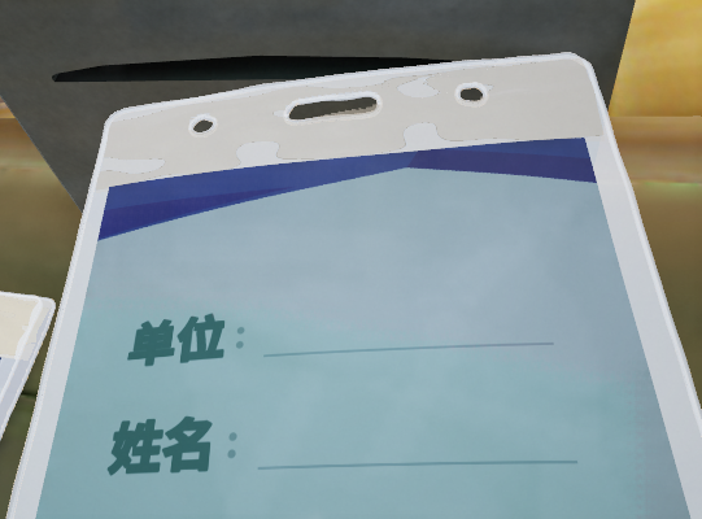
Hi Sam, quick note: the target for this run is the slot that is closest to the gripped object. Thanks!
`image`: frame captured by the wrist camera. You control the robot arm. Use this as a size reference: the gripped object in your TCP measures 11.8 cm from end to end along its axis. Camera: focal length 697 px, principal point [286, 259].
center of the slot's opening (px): [246, 68]
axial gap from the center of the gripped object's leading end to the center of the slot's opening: 5.7 mm
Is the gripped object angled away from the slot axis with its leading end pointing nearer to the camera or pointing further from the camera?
further
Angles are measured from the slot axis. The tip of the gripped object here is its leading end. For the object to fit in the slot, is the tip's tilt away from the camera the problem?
Yes
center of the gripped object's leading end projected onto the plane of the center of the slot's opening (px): [338, 55]
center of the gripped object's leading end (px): [332, 80]
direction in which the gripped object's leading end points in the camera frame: [0.03, -0.83, 0.56]
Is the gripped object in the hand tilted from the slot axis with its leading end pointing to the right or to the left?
left
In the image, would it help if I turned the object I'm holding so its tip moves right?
Yes
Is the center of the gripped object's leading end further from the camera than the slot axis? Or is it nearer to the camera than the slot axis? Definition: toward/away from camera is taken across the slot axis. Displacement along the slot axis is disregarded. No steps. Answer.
nearer
